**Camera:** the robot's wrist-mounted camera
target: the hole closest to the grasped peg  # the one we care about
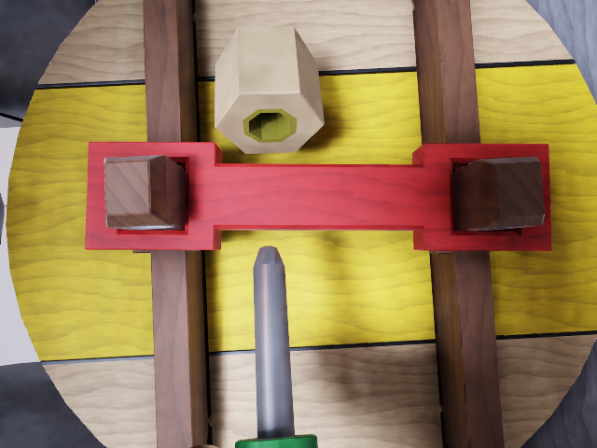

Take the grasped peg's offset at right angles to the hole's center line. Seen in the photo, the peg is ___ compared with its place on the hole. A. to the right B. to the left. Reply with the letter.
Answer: B
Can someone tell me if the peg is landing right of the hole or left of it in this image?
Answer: It's landing left of it.
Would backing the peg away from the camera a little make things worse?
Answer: Yes
